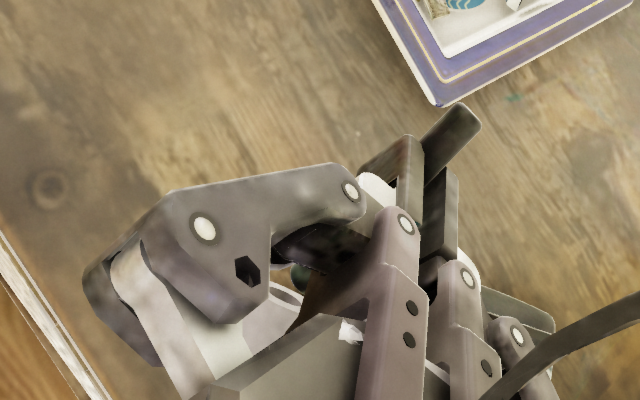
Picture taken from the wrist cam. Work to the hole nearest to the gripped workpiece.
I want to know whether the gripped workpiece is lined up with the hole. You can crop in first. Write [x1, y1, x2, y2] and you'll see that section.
[240, 260, 340, 360]
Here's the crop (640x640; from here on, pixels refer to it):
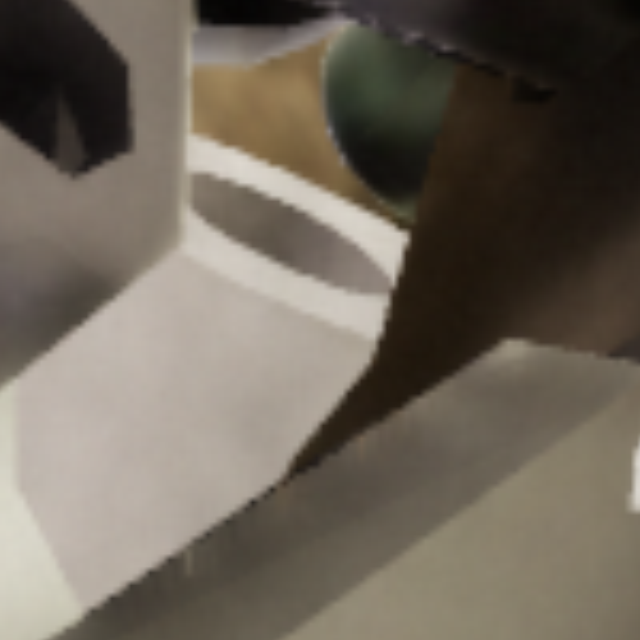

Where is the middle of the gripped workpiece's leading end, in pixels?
(377, 150)

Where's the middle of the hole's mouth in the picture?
(282, 232)

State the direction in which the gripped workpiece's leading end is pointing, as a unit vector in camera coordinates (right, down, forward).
[-0.67, 0.69, 0.27]

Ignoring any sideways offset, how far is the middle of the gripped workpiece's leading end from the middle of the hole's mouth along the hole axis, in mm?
6.0 mm

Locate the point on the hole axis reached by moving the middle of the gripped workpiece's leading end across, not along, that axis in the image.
(334, 120)

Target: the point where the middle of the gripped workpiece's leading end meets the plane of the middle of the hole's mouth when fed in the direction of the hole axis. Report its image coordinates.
(324, 263)

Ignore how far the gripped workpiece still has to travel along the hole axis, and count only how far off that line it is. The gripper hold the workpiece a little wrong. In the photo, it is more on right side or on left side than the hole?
Right side

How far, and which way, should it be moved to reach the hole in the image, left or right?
2.5 mm left

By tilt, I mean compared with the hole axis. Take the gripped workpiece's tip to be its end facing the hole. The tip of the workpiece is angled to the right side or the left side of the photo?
It is angled to the left side.

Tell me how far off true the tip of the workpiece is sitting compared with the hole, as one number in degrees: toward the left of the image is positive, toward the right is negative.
19°

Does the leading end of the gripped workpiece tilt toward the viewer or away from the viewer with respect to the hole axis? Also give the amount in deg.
12 degrees away

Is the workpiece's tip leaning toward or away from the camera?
It's leaning away from the camera.
